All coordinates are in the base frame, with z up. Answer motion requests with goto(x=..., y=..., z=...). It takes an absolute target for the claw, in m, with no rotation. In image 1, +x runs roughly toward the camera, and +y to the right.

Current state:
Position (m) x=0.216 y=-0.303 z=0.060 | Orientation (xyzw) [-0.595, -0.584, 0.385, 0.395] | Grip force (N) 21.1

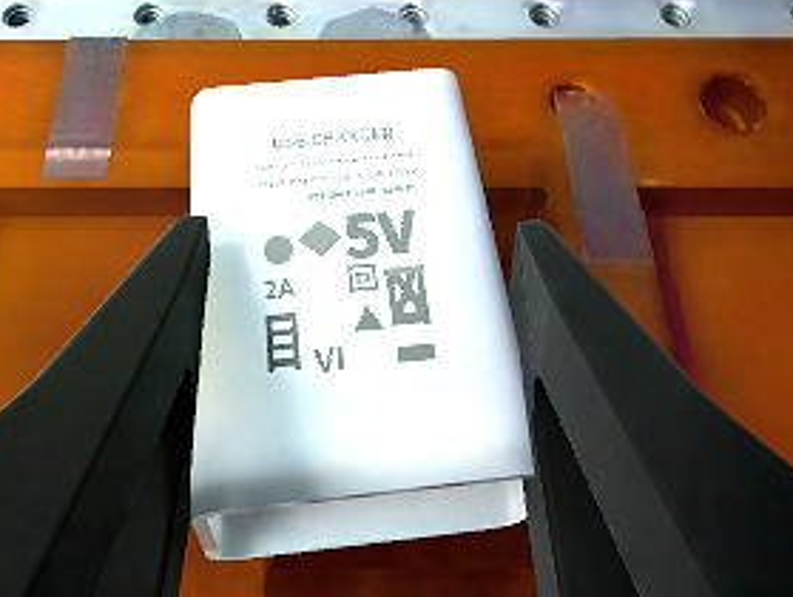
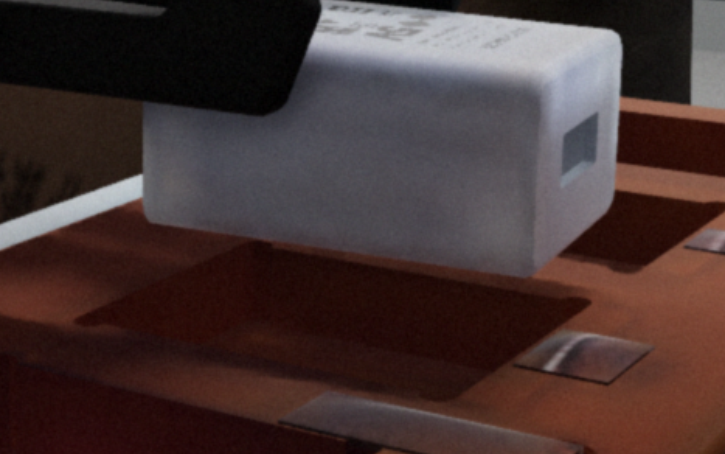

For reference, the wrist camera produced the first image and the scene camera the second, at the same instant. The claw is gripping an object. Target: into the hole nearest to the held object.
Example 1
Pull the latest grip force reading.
21.1 N
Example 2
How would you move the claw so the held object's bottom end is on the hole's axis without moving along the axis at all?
goto(x=0.216, y=-0.293, z=0.060)
